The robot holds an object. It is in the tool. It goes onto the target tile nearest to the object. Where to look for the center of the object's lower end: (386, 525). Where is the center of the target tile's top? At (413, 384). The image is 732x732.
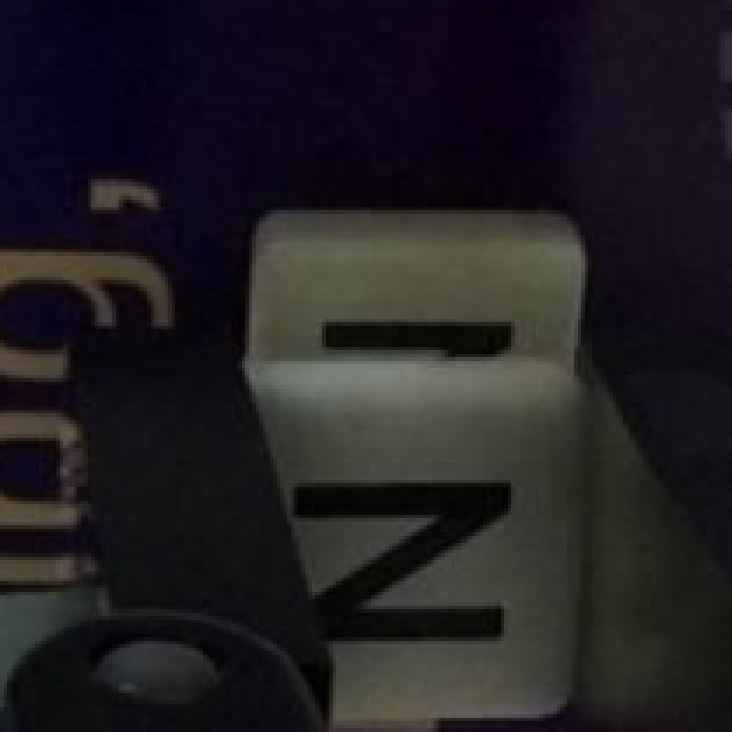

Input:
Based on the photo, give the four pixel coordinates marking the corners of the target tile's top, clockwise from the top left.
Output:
(258, 242), (593, 245), (561, 521), (242, 517)
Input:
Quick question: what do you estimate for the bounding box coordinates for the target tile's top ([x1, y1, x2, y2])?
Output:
[242, 242, 593, 521]
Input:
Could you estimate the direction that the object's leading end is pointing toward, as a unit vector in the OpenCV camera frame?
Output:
[0.00, -0.35, 0.94]
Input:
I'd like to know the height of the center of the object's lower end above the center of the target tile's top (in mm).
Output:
22.7
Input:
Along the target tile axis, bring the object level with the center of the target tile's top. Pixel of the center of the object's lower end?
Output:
(347, 306)
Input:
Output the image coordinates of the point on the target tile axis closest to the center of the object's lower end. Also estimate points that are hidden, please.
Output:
(459, 609)
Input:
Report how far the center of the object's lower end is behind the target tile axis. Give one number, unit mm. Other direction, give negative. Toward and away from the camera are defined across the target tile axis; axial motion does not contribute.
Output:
-6.2
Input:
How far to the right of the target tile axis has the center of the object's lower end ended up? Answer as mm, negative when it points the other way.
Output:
-2.9
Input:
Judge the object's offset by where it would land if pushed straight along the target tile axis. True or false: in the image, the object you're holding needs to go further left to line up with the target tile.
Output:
False
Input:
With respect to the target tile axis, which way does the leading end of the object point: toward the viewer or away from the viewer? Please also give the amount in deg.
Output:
9° away
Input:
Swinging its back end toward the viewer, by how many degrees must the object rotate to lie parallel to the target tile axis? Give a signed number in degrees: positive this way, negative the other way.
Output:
-9
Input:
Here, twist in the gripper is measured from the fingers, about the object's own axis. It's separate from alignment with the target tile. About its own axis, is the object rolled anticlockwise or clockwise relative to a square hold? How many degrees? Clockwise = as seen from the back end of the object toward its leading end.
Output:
1° anticlockwise
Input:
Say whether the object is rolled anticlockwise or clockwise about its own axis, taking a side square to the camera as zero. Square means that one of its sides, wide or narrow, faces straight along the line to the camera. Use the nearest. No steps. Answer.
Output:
Clockwise
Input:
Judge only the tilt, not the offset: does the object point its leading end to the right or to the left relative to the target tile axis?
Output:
Left
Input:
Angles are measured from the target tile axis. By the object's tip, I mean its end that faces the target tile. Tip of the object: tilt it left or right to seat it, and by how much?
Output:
Right by 4°
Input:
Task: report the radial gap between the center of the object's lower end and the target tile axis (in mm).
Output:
6.8
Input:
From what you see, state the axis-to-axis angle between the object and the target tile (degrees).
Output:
10
